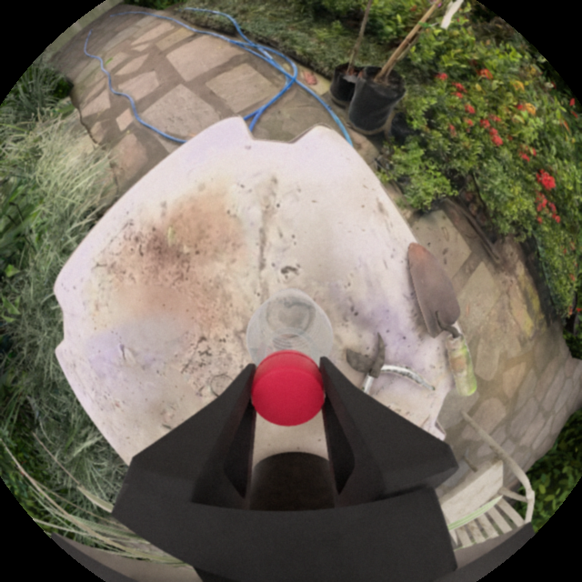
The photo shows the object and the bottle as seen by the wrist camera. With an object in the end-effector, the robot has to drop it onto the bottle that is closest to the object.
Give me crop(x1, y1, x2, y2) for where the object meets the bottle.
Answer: crop(240, 320, 350, 430)
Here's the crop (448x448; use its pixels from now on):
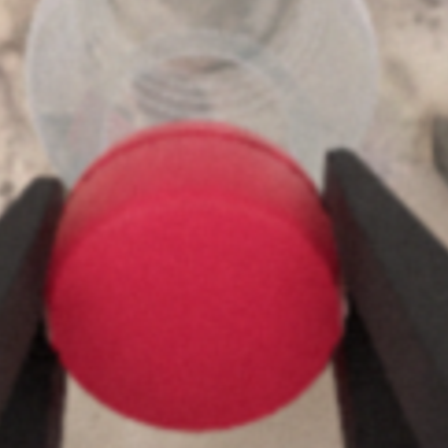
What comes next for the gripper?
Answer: Tilt the object's tail end 5° closer to the camera, pivoting on its leading end. Move the object 5.3 mm closer to the camera. Then slide it straight on.
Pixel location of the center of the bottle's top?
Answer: [196, 192]
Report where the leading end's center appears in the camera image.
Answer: [195, 242]
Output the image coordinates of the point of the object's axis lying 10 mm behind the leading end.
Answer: [195, 286]
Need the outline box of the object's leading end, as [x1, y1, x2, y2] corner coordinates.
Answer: [60, 119, 329, 350]
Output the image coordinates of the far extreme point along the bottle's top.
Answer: [193, 284]
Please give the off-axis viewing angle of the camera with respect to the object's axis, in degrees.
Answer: 29
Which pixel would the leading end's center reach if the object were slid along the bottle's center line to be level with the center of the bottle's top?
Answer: [195, 231]
